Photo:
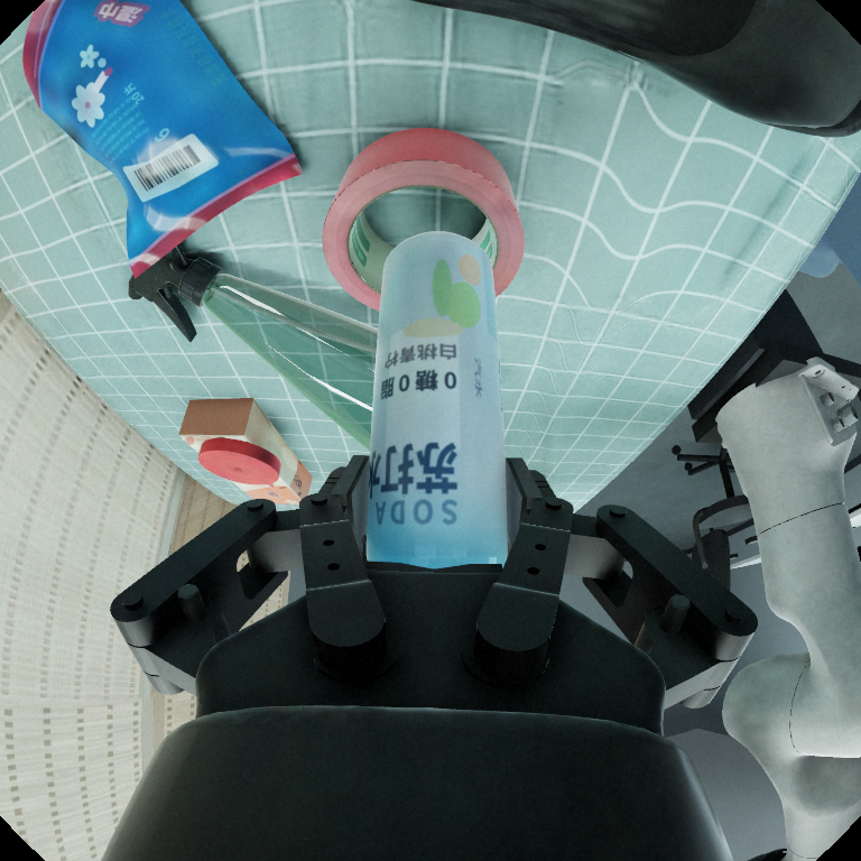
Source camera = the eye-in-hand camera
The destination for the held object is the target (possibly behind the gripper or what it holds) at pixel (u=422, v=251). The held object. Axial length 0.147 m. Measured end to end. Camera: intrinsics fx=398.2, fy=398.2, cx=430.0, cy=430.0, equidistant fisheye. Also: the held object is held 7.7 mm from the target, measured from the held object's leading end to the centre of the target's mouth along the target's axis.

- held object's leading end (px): (438, 261)
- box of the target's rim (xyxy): [349, 187, 497, 304]
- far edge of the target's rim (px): (421, 304)
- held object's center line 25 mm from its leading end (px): (438, 301)
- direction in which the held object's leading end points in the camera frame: [0.01, -0.96, 0.29]
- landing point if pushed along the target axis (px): (438, 251)

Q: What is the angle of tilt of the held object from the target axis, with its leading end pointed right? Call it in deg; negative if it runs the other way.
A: -1.1

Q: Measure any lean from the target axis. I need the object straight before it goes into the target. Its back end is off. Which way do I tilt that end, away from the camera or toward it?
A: Toward the camera.

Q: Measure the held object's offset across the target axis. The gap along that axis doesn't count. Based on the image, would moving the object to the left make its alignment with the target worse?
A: No

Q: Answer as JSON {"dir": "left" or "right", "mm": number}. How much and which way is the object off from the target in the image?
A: {"dir": "right", "mm": 8}
